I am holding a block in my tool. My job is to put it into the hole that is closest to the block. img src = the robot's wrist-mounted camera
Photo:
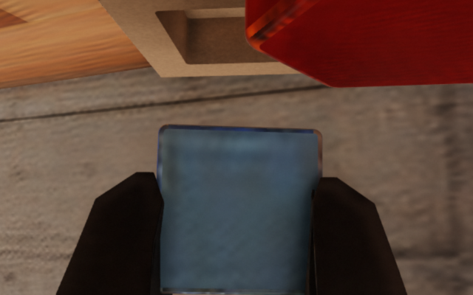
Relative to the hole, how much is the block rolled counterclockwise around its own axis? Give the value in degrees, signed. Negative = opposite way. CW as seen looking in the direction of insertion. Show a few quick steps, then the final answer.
Across its leading end, its midline runs from (163, 136) to (307, 141)
Matched to the hole, that would run from (165, 138) to (308, 138)
So it's rolled about 10° clockwise
Answer: -10
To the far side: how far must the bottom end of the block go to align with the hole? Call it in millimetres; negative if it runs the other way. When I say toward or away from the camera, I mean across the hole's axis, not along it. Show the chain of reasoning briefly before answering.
Leading end at (235, 138), hole at (245, 38)
Gap along the axis ≈ 26.3 mm
Pushed straight in, it lands at (236, 17)
Its miss has a component of 21.0 px to the near side
Scale that way ≈ 1.72 px/mm
Offset = 21.0 / 1.72 = 12.2 mm
Answer: 12.2
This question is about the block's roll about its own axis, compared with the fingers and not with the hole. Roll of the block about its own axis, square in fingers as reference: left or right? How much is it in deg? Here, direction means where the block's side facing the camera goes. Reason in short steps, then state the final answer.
Across its leading end, its midline runs from (163, 136) to (307, 141)
Square in the fingers, that would run from (164, 137) to (308, 139)
So it's rolled about 6° right
Answer: Right, 6°
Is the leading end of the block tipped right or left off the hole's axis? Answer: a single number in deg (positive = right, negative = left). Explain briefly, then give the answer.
Leading end at (235, 138)
20 mm back along its center line: (233, 237)
If it were straight, that would be at (235, 237)
The difference has a component of 1.3 px left
At about 5.03 px/mm, that's 1.3 / 5.03 = 0.3 mm
Its back end leans asin(0.3 / 20) = 1° that way, so its leading end points right
Answer: 1
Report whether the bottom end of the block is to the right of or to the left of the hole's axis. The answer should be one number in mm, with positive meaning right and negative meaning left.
-1.9
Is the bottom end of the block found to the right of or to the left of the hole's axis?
Left
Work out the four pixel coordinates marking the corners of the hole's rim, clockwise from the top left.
(153, 11), (323, 4), (317, 60), (186, 64)
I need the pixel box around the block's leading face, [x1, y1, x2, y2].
[158, 122, 323, 151]
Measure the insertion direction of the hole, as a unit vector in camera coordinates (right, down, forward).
[0.01, -0.98, 0.17]
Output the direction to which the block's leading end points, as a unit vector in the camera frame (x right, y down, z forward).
[0.02, -0.99, 0.15]
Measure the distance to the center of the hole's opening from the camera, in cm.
13.1 cm
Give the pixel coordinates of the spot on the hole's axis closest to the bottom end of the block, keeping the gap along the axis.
(244, 148)
